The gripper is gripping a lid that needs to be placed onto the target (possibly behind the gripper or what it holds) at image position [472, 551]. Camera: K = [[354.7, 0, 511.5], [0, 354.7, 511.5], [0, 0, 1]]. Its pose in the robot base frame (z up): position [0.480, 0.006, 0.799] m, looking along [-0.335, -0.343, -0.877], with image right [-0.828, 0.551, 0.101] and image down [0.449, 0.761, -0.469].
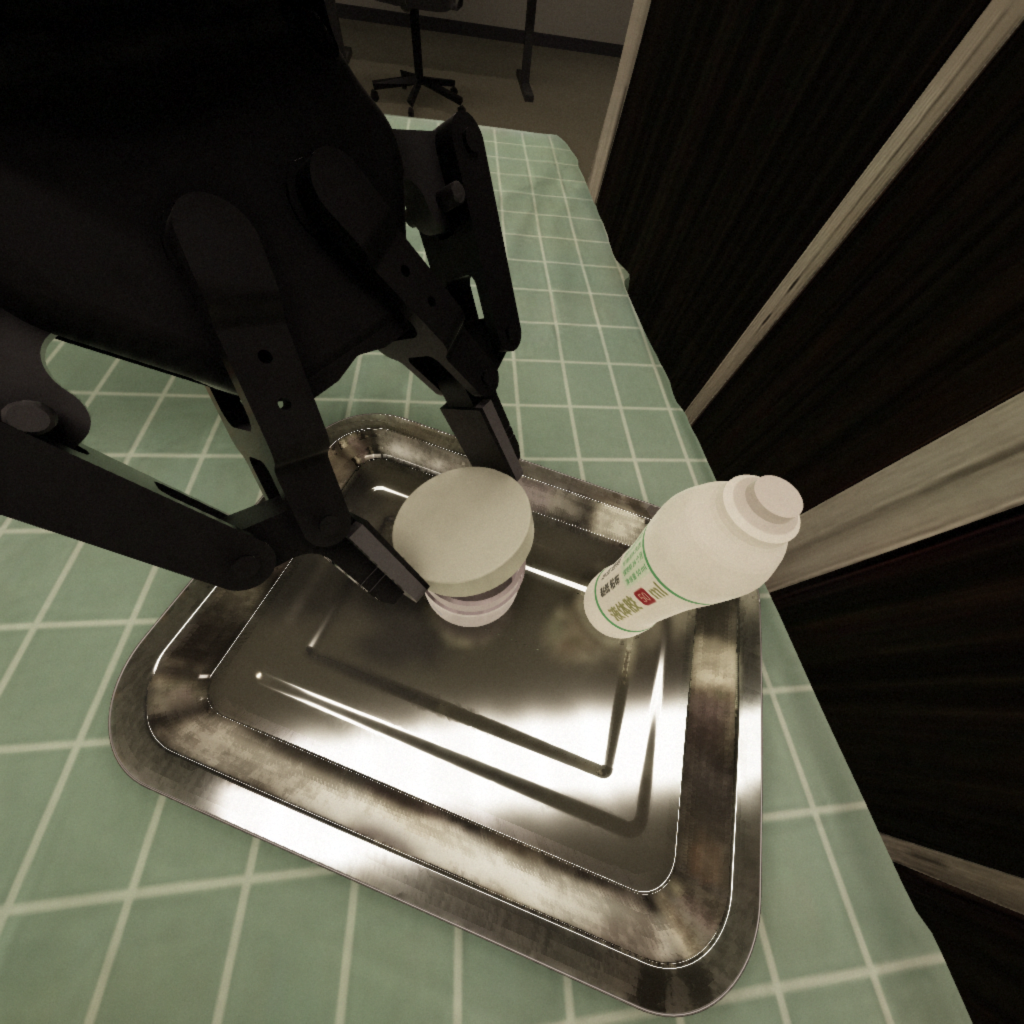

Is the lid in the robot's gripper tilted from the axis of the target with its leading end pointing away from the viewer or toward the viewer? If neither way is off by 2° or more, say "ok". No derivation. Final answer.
Toward

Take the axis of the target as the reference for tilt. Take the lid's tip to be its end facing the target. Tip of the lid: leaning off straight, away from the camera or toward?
Toward

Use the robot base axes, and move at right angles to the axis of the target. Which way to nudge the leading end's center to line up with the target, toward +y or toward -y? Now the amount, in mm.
+y, 4 mm

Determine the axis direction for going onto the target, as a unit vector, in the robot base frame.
[0.00, 0.00, -1.00]

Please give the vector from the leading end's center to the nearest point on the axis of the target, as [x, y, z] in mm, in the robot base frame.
[0.4, 4.0, 0.0]

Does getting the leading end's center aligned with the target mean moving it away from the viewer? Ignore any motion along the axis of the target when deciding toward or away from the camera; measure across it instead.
No

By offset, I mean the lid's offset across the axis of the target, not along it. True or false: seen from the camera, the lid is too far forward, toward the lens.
False

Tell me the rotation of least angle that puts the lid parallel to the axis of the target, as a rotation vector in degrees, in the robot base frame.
[-15, -7, 0]

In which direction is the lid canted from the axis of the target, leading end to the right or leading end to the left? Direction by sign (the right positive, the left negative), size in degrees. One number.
14

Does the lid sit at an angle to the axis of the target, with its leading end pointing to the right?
Yes

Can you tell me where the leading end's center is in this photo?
(468, 534)

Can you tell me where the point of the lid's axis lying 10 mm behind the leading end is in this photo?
(461, 519)

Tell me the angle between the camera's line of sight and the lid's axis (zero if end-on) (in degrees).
37°

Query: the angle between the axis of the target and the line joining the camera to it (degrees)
22°

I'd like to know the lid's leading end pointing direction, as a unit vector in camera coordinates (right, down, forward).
[0.15, 0.59, 0.79]

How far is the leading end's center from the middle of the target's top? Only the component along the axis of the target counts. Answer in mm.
9 mm

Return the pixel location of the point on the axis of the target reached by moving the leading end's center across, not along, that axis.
(472, 542)

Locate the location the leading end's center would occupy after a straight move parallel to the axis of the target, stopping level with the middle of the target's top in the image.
(468, 543)

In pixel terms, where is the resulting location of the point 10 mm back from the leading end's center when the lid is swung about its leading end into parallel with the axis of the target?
(467, 523)
